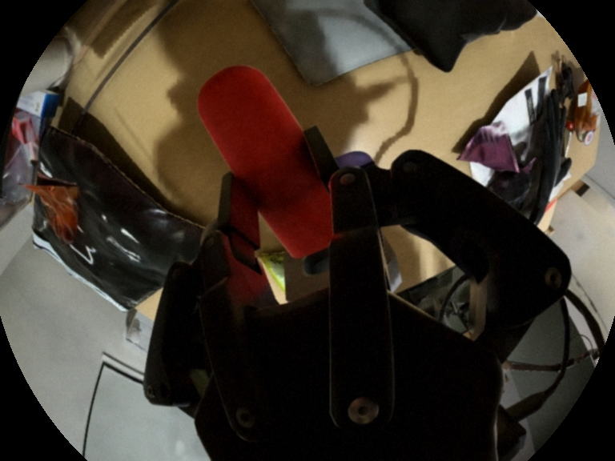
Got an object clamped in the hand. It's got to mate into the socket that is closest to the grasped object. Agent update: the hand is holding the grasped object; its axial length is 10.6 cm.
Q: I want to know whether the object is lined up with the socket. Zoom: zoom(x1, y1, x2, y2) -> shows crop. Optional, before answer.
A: zoom(180, 10, 500, 330)
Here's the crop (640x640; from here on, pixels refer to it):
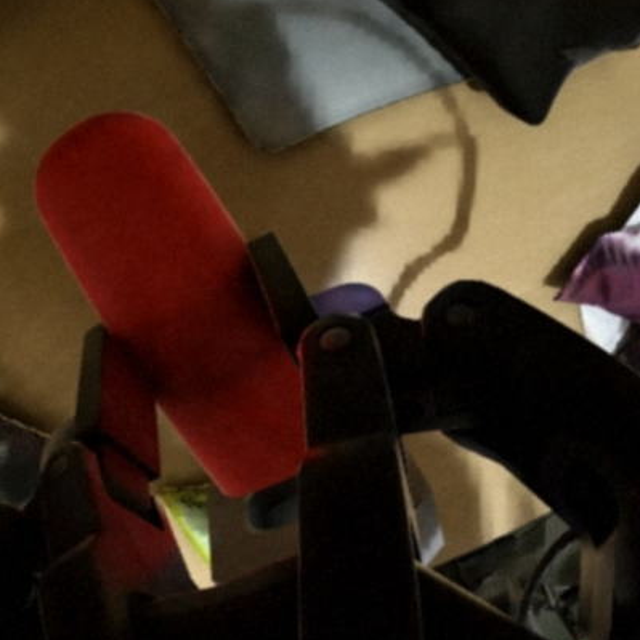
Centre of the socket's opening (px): [304, 490]
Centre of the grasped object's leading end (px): [282, 458]
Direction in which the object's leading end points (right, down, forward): [0.44, 0.68, 0.58]
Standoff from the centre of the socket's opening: 31 mm
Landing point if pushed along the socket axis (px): [317, 517]
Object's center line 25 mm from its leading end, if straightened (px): [246, 396]
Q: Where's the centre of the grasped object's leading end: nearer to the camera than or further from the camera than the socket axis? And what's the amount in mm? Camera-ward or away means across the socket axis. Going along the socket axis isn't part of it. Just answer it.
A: 15 mm nearer
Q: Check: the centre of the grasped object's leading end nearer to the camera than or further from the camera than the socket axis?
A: Nearer
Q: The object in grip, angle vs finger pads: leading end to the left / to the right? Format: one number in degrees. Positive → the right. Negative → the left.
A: +1
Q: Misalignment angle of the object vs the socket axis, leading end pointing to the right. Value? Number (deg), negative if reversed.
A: +1
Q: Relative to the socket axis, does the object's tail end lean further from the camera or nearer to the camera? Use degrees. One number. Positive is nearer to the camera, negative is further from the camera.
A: 0
